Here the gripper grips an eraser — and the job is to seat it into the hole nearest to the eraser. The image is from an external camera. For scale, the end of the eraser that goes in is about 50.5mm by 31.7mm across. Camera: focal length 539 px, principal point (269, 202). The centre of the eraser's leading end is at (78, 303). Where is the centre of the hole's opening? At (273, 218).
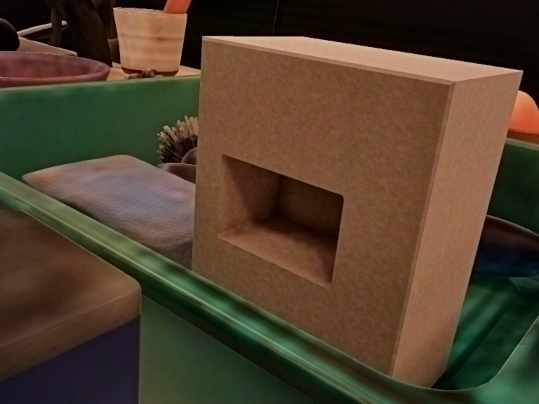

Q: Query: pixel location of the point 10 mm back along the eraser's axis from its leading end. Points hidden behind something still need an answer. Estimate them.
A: (36, 319)

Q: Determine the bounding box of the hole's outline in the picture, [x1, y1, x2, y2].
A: [216, 153, 344, 290]

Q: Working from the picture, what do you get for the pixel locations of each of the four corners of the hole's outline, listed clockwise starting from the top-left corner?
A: (221, 153), (344, 196), (330, 290), (216, 236)

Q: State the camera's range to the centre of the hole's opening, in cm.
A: 18.1 cm

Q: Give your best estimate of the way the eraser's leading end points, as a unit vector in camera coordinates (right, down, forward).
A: [0.64, -0.22, 0.74]

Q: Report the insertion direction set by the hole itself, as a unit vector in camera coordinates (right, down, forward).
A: [0.64, -0.22, 0.74]

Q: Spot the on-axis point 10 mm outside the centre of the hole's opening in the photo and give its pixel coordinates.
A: (253, 226)

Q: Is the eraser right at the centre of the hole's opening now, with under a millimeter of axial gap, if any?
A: no

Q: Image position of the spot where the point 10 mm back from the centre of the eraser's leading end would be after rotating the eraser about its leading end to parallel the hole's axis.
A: (36, 320)

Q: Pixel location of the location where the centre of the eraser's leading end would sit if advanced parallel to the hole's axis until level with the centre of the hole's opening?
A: (284, 219)

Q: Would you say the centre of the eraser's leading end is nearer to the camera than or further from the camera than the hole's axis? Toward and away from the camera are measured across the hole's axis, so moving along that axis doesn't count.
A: nearer

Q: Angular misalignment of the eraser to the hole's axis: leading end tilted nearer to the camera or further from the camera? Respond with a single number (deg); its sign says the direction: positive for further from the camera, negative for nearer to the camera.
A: 0

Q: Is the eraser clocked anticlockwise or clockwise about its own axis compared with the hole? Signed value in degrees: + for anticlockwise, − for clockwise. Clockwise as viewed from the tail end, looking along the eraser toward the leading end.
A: 0

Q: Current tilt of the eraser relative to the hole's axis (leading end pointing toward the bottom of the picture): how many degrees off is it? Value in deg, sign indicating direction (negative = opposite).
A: 0

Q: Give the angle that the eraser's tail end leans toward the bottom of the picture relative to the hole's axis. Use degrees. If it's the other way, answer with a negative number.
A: 0
